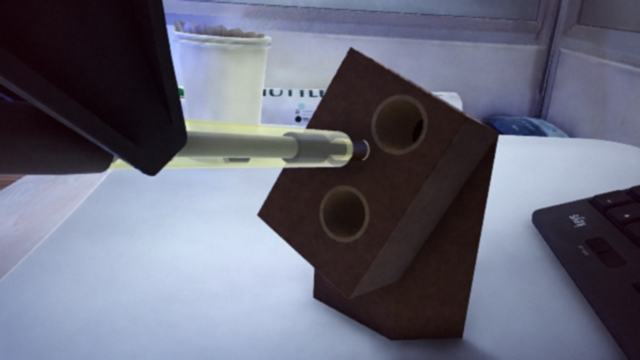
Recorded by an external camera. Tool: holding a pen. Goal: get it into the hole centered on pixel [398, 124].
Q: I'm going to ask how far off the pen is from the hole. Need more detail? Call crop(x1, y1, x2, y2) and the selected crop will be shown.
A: crop(270, 60, 450, 240)
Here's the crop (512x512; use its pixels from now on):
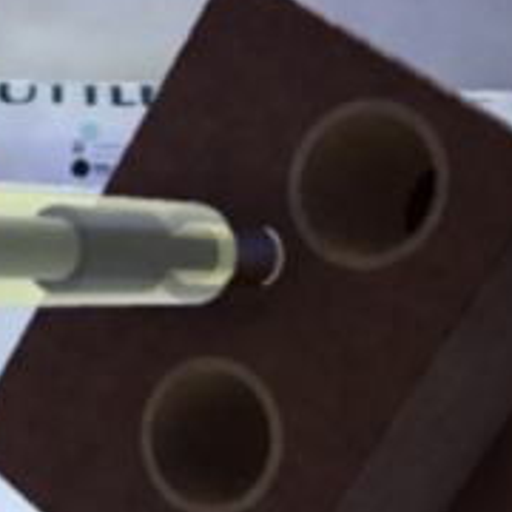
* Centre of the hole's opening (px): (365, 183)
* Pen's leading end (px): (258, 255)
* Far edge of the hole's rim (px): (301, 169)
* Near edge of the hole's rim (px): (433, 198)
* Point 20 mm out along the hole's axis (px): (276, 154)
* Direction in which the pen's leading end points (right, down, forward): [0.62, -0.03, 0.79]
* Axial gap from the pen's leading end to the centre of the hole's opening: 1.4 mm
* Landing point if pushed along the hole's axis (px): (264, 257)
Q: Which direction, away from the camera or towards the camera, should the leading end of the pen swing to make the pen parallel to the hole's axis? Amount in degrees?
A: 5° away
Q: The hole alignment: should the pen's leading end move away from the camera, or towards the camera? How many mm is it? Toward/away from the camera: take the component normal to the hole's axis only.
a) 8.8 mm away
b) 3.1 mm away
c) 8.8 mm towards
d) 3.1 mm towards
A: c
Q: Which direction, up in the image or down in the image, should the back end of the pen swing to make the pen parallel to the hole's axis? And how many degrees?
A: 5° up
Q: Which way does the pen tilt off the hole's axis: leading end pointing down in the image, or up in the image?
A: Up
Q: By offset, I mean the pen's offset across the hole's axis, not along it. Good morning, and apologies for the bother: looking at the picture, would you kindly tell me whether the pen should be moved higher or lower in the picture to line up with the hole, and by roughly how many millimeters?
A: Higher, by 9.5 mm
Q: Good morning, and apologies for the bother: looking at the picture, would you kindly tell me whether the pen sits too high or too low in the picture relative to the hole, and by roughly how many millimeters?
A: Too low, by 9.5 mm
